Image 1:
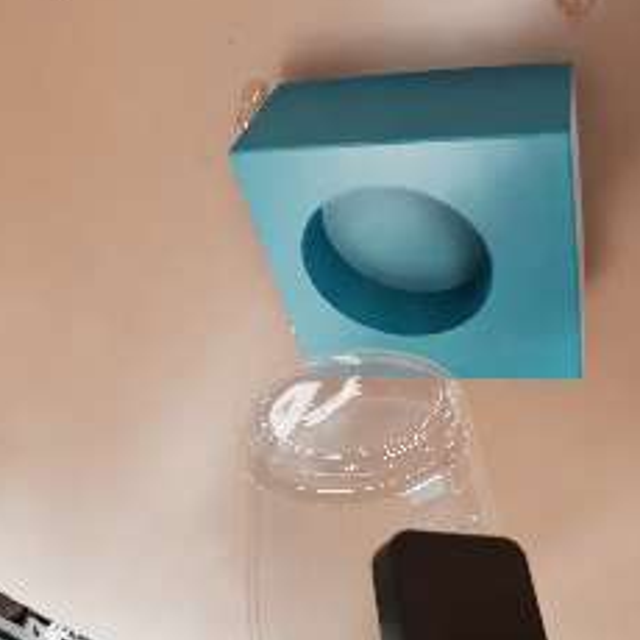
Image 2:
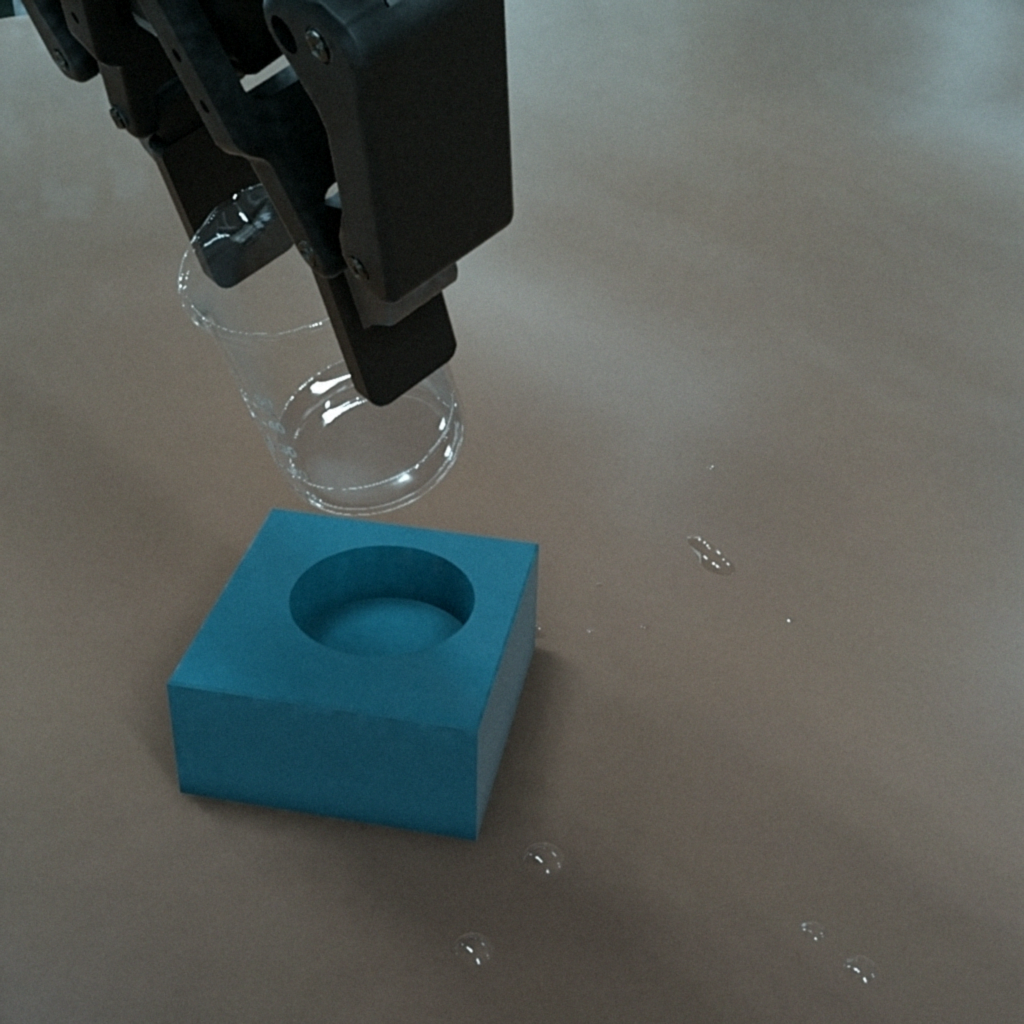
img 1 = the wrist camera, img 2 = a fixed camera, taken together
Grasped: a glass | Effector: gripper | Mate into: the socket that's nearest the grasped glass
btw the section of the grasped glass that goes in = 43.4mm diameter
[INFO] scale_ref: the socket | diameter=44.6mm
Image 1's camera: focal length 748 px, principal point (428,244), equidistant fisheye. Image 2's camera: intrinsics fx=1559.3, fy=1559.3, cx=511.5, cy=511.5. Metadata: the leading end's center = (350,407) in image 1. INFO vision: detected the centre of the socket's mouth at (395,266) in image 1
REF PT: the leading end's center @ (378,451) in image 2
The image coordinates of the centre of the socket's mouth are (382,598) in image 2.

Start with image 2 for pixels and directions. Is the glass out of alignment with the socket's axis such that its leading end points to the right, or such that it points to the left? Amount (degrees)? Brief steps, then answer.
Leading end at (378,451)
50 mm back along its center line: (309,289)
If it were straight, that would be at (373,245)
The difference has a component of 63.3 px to the left
At about 4.9 px/mm, that's 63.3 / 4.9 = 12.9 mm
Its rear end leans asin(12.9 / 50) = 15° that way, so its leading end points to the right
=> right, 15°
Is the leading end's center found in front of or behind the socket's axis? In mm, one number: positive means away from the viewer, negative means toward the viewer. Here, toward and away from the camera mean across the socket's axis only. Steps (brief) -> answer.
Image 2: leading end at (378,451), socket at (382,598)
Image 1: leading end at (350,407), socket at (395,266)
Let g be the gap along the axis, d the offset away from image 2's camera, and s the offset to the right in image 2
s ≈ 0.0 mm
In image 2 it looks 33.2 mm out along the axis: 0.8 g + 0.6 d = 33.2
In image 1 it looks 0.0 mm across the axis (right is positive): -0.76 d - 0.65 s = 0.0
Solving: g = 41.5 mm, d = 0.0 mm
=> 0.0
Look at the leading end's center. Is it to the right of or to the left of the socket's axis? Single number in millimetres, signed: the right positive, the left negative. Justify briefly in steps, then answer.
Leading end at (378,451), socket at (382,598)
Gap along the axis ≈ 41.3 mm
Pushed straight in, it lands at (382,598)
Its miss has a component of 0.0 px to the left
Scale that way ≈ 4.17 px/mm
Offset = 0.0 / 4.17 = 0.0 mm
=> 0.0
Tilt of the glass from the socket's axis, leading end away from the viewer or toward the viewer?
away
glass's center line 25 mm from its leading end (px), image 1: (368,527)
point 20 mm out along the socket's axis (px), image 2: (380,529)
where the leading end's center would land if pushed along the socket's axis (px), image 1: (395,266)
